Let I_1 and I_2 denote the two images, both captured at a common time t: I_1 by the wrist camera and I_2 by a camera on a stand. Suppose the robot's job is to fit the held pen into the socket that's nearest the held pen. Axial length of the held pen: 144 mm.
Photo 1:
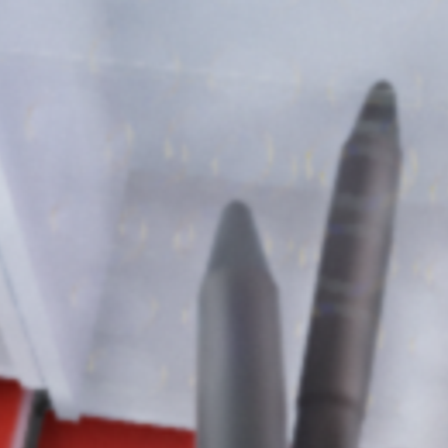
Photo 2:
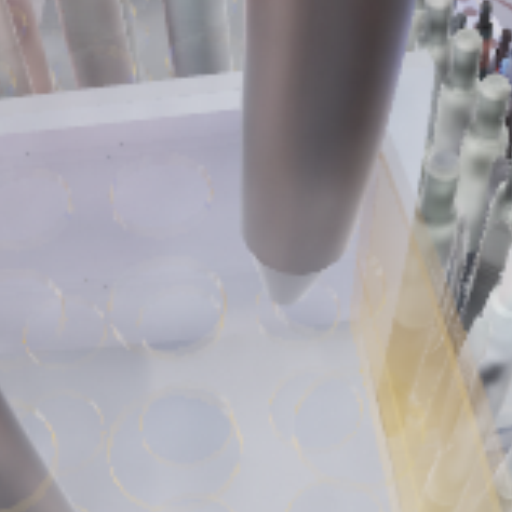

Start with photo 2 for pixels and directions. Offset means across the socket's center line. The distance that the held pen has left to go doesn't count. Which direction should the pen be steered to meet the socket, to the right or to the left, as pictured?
It should be steered to the right.

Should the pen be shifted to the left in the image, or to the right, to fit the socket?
It should be shifted to the right.

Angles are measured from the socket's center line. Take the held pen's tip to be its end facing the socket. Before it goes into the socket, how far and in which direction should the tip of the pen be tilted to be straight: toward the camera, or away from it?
10° toward the camera

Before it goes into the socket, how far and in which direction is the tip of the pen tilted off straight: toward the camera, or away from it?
10° away from the camera

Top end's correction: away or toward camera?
away

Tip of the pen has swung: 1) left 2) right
1

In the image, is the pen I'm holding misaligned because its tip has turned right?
No

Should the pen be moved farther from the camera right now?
Yes

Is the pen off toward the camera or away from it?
toward

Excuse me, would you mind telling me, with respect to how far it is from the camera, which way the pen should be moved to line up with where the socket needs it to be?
Farther from the camera
